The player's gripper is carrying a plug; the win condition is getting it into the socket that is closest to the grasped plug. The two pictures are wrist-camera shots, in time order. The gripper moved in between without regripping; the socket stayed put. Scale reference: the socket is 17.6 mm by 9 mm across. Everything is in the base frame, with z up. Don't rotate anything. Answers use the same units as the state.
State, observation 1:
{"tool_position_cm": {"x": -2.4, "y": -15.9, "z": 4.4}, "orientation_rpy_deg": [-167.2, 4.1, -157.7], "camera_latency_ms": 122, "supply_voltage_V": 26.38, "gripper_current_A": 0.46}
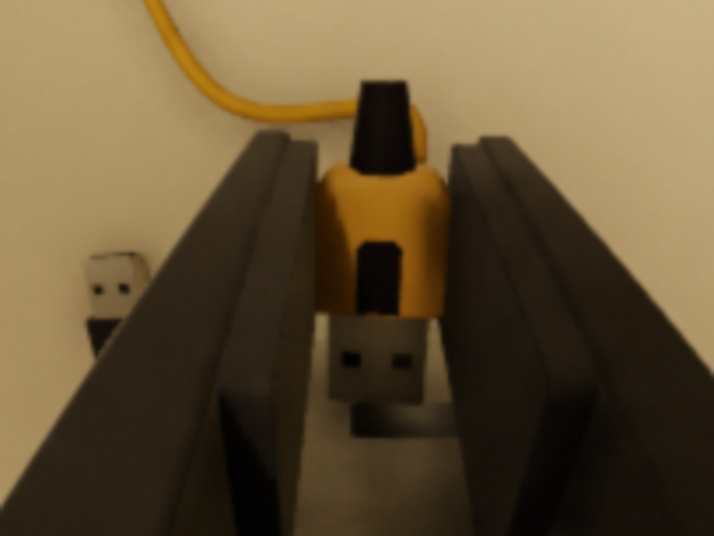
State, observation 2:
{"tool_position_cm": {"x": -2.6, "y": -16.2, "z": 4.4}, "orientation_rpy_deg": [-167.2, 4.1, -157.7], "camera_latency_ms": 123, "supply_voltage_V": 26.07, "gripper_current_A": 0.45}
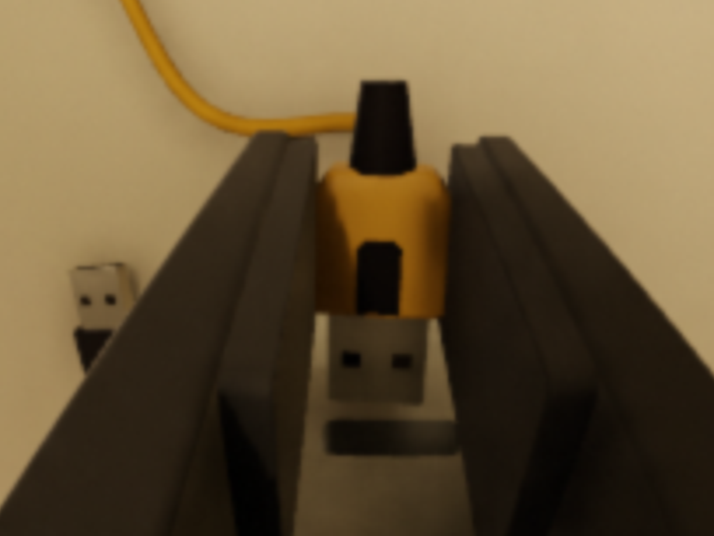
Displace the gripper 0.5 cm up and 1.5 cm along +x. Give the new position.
{"x": -1.1, "y": -16.2, "z": 4.9}

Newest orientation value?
[-167.2, 4.1, -157.7]

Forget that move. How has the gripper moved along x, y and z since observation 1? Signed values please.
{"x": -0.2, "y": -0.3, "z": 0.0}
